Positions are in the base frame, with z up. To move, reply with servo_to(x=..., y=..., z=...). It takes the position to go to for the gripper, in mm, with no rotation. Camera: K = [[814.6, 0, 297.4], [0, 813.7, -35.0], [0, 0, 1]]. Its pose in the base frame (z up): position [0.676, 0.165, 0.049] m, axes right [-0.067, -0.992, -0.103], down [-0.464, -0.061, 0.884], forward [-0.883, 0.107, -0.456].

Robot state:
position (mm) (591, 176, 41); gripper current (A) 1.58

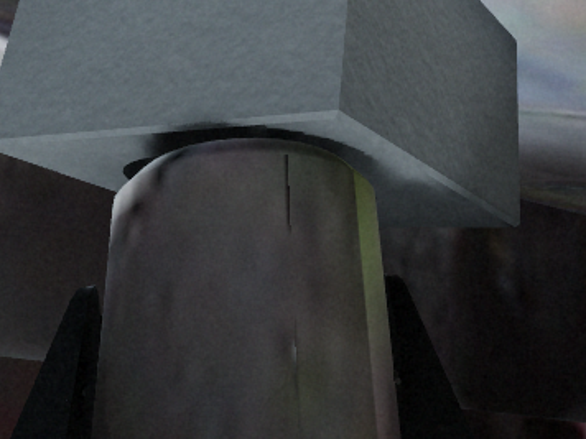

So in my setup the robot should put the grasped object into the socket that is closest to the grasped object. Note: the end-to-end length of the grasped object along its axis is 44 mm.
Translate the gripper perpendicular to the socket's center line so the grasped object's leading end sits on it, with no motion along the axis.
servo_to(x=575, y=178, z=41)

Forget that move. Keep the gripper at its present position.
servo_to(x=591, y=176, z=41)
